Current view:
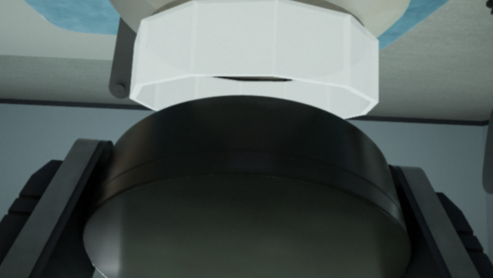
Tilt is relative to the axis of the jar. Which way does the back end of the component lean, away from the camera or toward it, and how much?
Toward the camera, 36 degrees.

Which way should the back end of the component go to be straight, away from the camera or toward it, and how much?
Away from the camera, 36 degrees.
